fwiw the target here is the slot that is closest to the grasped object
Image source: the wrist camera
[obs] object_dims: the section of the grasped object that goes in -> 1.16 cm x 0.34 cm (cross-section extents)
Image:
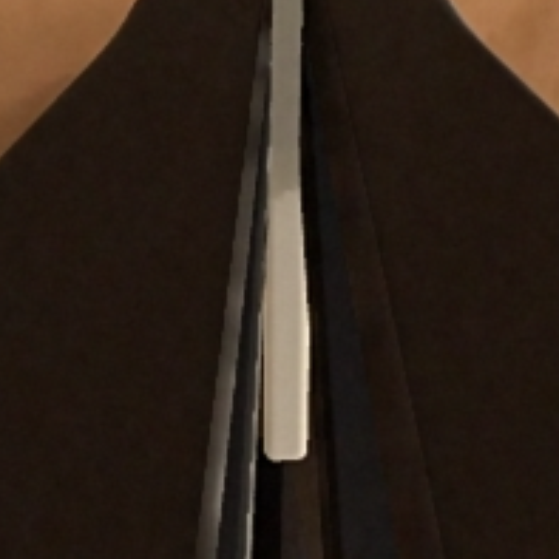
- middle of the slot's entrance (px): (263, 511)
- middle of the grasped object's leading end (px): (284, 401)
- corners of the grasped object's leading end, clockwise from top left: (263, 344), (302, 343), (306, 465), (263, 465)
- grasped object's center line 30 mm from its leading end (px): (287, 84)
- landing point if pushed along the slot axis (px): (282, 480)
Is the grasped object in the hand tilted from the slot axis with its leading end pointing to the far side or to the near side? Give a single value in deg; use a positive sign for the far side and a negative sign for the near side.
2.7
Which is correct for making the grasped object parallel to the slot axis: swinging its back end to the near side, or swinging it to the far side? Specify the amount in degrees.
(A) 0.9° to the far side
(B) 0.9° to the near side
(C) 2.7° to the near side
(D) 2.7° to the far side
D
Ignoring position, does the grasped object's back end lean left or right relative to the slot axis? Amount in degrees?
left, 0.5°
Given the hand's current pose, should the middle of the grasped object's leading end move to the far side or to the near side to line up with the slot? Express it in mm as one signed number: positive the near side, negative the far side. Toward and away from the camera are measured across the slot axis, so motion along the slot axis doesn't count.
2.9
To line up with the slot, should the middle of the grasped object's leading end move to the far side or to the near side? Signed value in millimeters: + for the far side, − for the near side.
-2.9
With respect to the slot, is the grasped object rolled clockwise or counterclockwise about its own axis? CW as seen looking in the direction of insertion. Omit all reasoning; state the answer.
clockwise
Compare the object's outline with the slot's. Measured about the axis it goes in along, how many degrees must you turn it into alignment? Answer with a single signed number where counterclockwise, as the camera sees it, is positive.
+10.3 degrees
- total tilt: 2.8°
